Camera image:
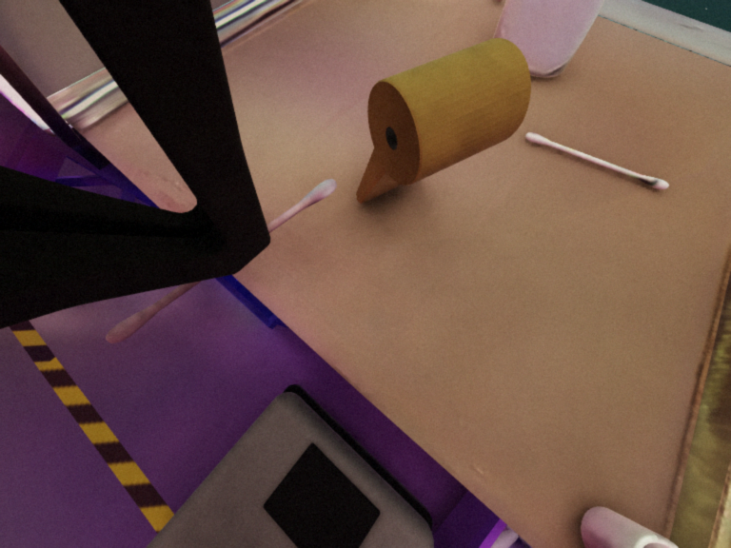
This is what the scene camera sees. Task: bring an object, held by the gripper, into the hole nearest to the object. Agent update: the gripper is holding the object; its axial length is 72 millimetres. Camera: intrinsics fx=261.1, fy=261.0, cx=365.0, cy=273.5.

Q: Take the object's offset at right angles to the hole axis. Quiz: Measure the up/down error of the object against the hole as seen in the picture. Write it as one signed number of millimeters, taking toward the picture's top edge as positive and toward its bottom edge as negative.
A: -5 mm
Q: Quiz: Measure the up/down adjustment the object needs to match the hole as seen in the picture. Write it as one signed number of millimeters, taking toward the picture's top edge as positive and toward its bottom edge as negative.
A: +5 mm
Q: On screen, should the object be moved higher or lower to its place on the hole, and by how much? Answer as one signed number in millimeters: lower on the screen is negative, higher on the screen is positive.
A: +5 mm
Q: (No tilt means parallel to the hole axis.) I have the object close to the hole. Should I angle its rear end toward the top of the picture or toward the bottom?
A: Top
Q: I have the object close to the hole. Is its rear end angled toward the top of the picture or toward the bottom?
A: Bottom
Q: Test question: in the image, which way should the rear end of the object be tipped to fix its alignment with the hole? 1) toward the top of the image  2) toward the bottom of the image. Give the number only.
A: 1
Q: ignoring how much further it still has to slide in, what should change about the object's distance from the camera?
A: make it closer
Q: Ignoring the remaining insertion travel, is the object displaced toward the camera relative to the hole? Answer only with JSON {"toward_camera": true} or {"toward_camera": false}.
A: {"toward_camera": false}
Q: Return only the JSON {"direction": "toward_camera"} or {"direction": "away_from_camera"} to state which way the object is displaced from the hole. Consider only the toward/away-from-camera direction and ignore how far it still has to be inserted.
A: {"direction": "away_from_camera"}
